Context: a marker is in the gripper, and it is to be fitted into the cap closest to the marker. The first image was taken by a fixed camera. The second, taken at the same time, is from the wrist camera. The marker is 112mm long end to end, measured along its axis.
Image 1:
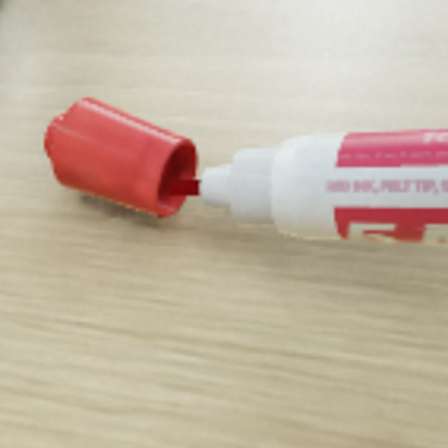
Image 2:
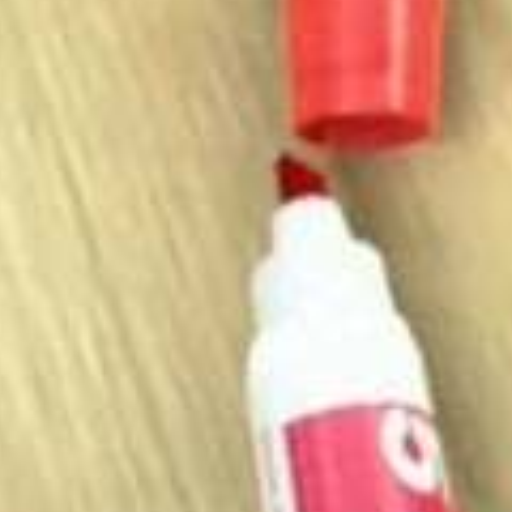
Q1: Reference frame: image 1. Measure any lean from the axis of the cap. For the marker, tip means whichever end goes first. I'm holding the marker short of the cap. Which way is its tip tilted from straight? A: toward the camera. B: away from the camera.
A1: B
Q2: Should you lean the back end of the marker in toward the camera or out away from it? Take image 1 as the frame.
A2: away
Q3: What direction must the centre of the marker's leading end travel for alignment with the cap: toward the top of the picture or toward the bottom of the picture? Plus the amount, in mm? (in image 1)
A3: up, 2 mm
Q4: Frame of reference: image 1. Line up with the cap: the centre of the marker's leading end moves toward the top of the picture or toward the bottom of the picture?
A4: up
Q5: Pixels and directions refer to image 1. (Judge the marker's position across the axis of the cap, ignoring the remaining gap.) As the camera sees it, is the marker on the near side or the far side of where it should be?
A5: the near side
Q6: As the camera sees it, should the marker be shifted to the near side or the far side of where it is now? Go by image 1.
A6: the far side
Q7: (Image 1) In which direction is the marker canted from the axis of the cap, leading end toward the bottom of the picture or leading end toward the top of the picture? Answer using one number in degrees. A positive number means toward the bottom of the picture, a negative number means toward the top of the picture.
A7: 18
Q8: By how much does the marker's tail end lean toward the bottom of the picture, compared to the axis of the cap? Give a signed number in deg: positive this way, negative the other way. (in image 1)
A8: -18
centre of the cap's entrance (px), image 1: (177, 179)
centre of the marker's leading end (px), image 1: (172, 187)
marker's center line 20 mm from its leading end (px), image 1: (281, 187)
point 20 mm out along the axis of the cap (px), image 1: (272, 213)
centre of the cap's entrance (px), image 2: (362, 132)
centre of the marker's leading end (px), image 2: (290, 158)
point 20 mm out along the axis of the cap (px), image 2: (363, 325)
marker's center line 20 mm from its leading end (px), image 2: (320, 336)
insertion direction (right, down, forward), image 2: [-0.02, -0.95, 0.33]
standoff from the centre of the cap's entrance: 4 mm
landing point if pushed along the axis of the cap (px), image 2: (290, 123)
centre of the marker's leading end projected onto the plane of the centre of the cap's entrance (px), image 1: (155, 181)
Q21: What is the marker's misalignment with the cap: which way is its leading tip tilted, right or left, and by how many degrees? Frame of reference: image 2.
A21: Left, 9 degrees
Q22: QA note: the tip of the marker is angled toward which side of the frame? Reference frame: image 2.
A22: Left
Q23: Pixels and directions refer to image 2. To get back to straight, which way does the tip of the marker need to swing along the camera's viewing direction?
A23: Toward the camera
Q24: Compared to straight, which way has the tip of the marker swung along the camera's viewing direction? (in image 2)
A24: Away from the camera
